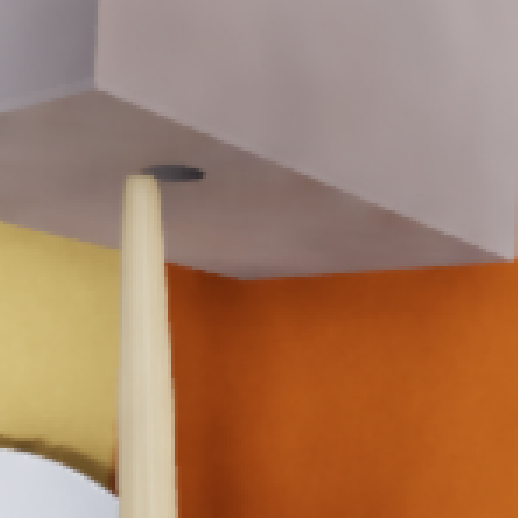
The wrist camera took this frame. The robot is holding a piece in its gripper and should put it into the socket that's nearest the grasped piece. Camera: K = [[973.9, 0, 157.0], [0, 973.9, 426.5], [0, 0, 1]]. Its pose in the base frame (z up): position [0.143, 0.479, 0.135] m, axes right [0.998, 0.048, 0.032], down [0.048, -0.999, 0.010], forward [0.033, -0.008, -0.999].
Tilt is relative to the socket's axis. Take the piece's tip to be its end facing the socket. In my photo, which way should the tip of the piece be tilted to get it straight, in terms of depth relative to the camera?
Away from the camera
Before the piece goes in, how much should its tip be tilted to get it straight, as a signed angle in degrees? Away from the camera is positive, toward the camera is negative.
+15°
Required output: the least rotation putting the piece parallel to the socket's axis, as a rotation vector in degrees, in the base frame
[-15, 0, -4]
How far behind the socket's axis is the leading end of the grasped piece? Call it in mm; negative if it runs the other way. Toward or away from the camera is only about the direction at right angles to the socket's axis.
-2.1
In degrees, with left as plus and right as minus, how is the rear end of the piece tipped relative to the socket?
-4°
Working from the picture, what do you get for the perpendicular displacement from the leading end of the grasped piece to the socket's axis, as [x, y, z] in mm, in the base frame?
[2.6, 0.0, -2.1]
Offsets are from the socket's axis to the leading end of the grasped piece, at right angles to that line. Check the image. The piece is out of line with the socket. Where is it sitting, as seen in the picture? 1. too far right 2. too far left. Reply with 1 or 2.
2
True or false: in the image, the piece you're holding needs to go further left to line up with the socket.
False
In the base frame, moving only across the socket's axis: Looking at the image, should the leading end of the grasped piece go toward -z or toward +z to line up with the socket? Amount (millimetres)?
-z, 2.1 mm
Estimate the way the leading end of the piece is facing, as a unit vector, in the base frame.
[-0.07, 0.96, 0.26]
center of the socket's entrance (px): (172, 173)
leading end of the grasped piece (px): (140, 175)
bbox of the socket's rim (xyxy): [140, 164, 205, 181]
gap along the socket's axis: 0.8 mm
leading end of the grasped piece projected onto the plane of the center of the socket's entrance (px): (141, 164)
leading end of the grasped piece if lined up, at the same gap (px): (172, 183)
